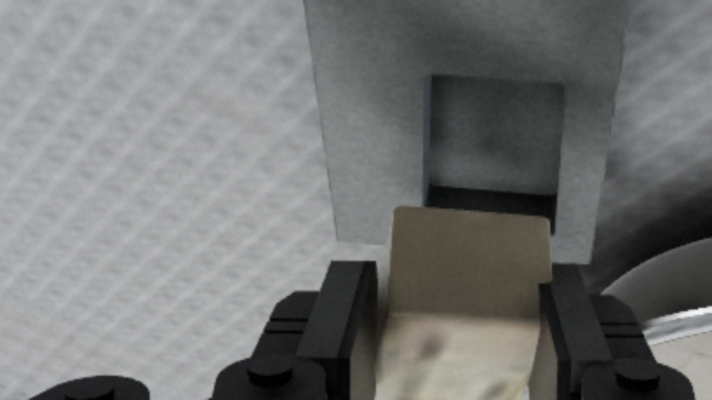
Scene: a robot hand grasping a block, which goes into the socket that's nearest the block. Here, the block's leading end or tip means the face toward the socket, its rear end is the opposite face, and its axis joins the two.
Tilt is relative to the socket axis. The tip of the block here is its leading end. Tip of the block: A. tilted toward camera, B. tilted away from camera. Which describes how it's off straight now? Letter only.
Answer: A
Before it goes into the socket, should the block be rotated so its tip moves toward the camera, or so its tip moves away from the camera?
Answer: It should be rotated so its tip moves away from the camera.
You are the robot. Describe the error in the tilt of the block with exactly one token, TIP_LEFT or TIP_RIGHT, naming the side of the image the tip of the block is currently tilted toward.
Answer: TIP_LEFT
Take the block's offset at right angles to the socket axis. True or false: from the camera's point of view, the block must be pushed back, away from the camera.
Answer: True
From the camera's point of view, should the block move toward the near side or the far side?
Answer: Toward the far side.
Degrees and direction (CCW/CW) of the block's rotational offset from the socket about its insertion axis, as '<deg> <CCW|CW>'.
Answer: 8.4 CW
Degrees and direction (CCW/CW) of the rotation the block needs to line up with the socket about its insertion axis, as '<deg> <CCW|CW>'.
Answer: 8.4 CCW
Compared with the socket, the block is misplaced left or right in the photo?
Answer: Left
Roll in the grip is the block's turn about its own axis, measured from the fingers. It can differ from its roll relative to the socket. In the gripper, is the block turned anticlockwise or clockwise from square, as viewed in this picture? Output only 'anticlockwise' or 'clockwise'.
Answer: clockwise
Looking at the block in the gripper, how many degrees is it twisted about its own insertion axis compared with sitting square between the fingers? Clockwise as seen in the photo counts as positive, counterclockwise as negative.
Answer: 7.2°
